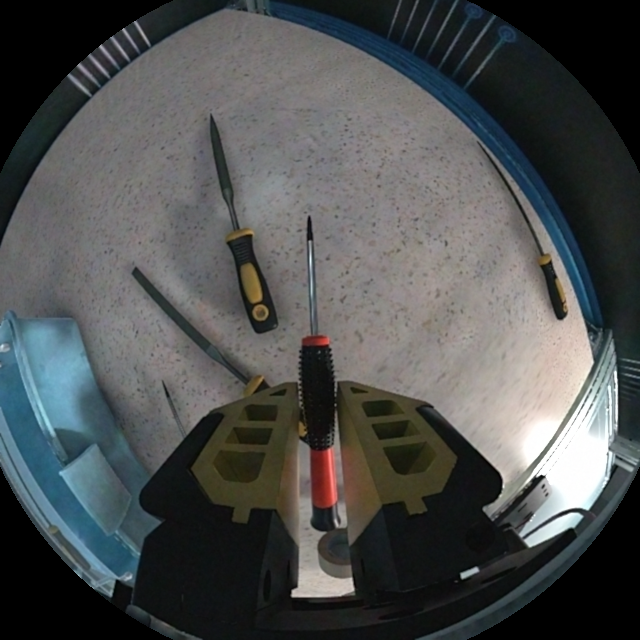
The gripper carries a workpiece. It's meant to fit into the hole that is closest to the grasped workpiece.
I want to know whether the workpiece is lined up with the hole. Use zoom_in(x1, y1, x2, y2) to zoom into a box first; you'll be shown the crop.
zoom_in(230, 380, 430, 580)
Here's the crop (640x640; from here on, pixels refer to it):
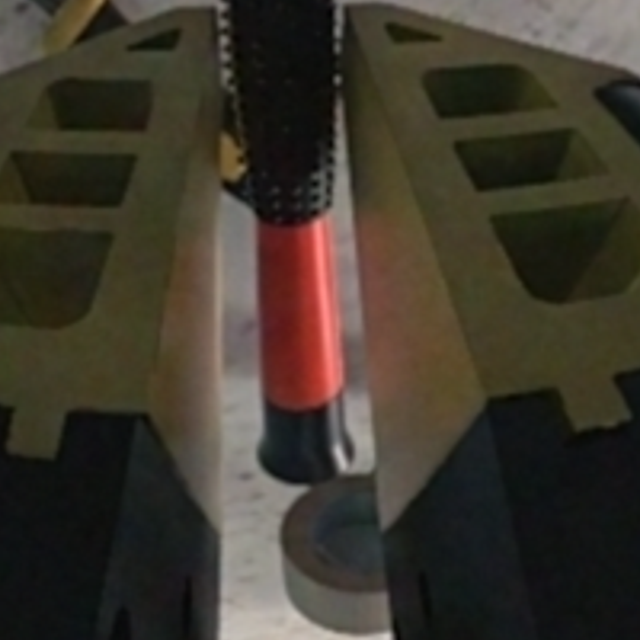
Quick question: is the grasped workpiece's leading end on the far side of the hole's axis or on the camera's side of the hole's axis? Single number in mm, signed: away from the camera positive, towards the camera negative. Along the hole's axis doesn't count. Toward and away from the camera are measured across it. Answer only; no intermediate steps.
-6.1
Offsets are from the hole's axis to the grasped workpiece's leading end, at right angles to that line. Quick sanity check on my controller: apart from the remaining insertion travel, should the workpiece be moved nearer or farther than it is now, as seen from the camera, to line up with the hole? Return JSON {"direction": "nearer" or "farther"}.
{"direction": "farther"}
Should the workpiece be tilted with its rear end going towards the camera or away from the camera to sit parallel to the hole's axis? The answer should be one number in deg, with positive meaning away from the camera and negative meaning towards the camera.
-4
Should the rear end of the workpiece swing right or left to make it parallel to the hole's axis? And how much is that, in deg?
Right, 1°
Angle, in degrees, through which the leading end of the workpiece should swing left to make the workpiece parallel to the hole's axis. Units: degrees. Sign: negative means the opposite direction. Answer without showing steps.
+1
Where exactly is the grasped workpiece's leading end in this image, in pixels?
(306, 458)
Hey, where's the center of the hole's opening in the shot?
(364, 529)
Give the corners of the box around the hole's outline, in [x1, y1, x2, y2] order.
[312, 493, 417, 568]
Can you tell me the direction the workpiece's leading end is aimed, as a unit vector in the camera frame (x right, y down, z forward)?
[0.05, 1.00, -0.02]
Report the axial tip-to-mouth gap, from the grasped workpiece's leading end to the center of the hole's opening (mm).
32.5 mm
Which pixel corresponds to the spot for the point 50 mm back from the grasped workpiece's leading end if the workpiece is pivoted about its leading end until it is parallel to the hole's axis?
(292, 215)
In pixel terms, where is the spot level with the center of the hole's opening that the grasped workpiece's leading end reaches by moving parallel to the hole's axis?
(311, 555)
